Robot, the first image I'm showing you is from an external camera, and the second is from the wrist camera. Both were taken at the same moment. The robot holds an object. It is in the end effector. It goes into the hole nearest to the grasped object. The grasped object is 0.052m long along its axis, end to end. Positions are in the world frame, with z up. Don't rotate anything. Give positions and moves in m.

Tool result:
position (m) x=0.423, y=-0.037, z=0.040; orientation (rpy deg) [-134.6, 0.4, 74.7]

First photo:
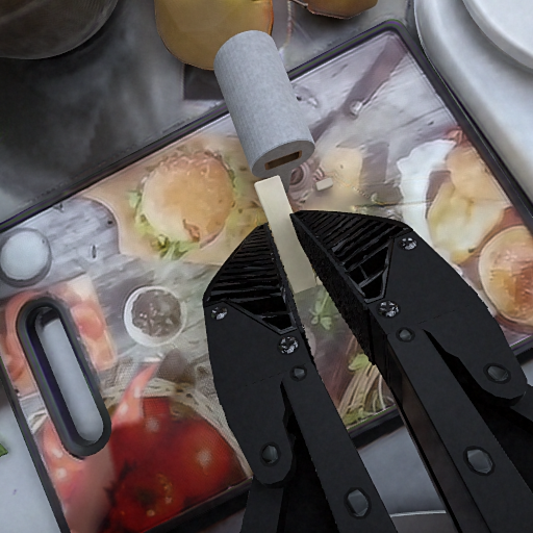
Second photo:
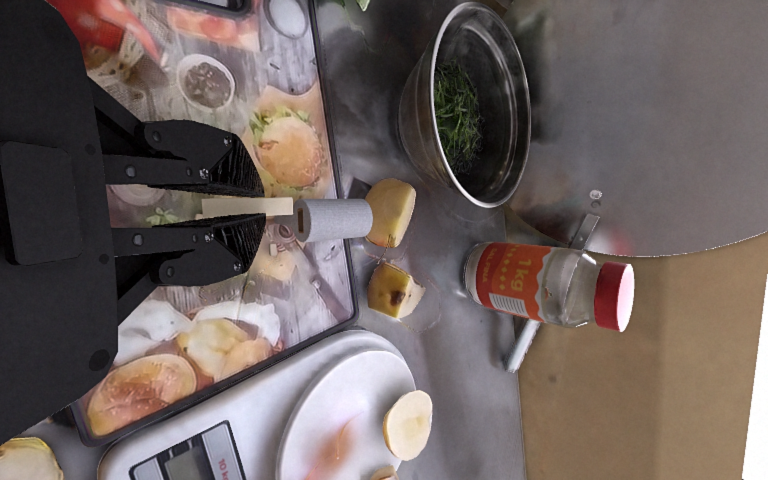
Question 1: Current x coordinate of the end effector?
0.423 m
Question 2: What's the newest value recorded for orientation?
[-134.6, 0.4, 74.7]
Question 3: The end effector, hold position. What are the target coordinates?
x=0.423, y=-0.037, z=0.040
